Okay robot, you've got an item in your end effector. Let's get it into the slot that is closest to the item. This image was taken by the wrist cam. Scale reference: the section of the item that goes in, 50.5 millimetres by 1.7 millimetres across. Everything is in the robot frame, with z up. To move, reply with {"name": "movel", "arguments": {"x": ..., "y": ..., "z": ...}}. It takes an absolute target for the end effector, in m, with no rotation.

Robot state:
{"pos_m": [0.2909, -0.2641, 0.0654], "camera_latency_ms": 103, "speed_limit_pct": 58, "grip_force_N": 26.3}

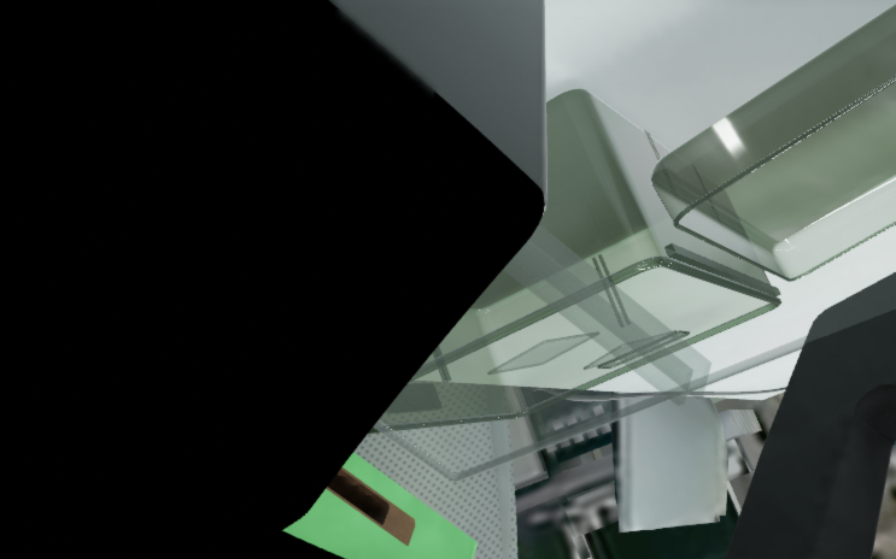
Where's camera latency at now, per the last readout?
103 ms
